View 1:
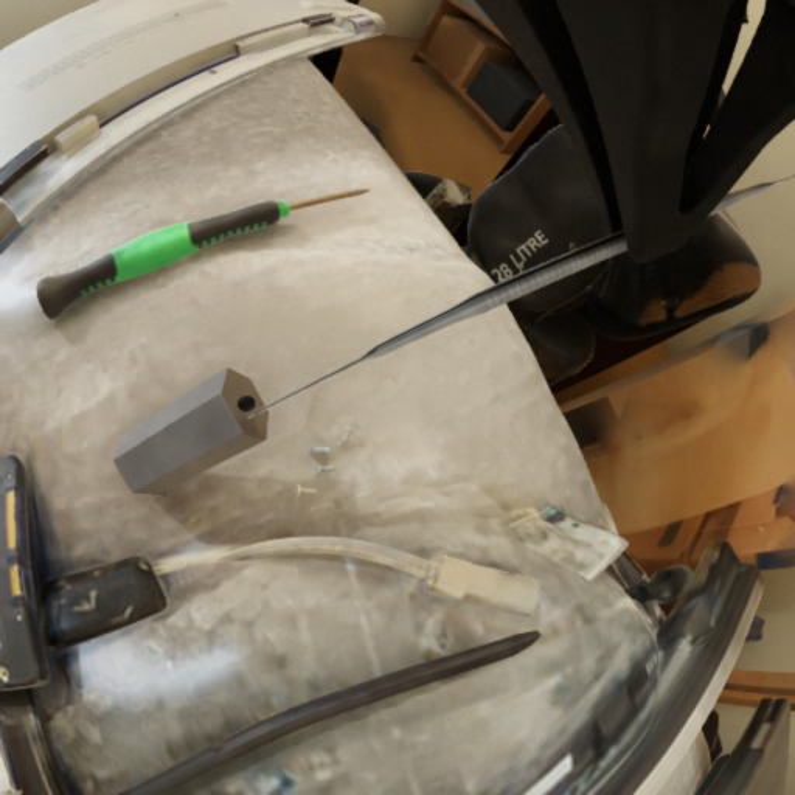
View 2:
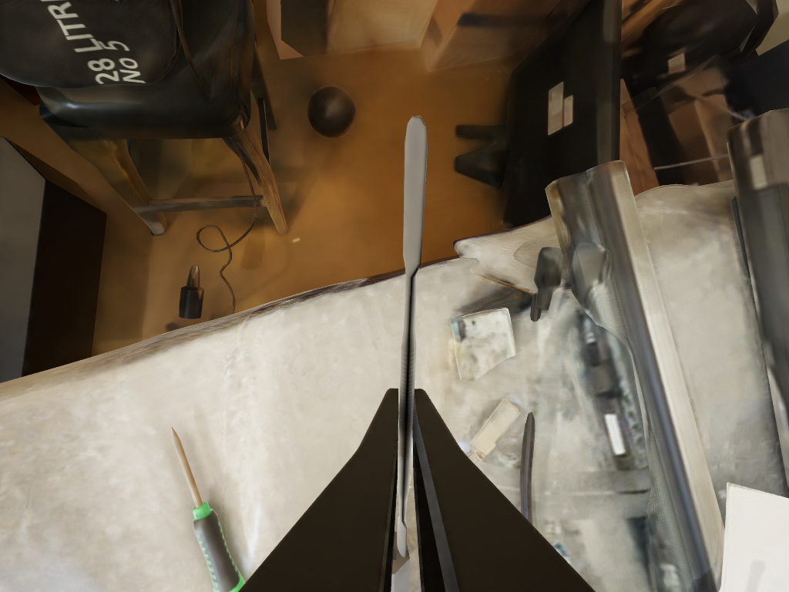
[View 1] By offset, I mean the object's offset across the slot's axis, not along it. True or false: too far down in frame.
True

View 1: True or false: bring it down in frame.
False

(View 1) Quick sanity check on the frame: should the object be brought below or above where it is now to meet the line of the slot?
Above

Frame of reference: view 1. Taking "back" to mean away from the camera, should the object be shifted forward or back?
back
